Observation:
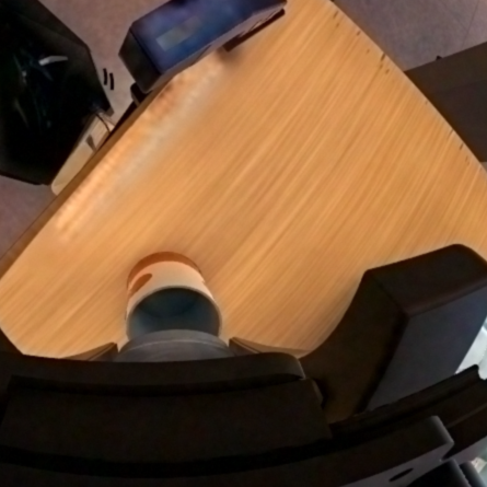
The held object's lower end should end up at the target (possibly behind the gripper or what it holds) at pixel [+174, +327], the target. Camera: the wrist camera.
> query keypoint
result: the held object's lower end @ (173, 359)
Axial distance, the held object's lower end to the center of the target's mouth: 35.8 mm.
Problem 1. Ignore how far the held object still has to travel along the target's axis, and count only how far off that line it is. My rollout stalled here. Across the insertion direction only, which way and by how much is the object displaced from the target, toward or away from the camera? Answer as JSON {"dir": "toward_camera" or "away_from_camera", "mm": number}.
{"dir": "toward_camera", "mm": 4.6}
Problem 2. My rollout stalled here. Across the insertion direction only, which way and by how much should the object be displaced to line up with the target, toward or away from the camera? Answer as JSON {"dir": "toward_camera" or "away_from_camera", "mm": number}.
{"dir": "away_from_camera", "mm": 4.6}
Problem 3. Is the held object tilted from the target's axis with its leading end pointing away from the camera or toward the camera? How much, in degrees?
Toward, 26°
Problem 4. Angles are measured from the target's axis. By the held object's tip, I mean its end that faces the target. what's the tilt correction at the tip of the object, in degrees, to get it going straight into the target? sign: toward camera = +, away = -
-26°
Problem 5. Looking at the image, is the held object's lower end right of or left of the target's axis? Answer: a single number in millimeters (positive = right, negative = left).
-2.9
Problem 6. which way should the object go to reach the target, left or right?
right
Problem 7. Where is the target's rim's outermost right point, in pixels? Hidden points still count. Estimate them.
(219, 317)
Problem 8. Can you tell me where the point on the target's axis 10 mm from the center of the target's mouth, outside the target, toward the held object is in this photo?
(176, 337)
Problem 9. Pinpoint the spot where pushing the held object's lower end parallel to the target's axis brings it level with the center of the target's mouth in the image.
(166, 320)
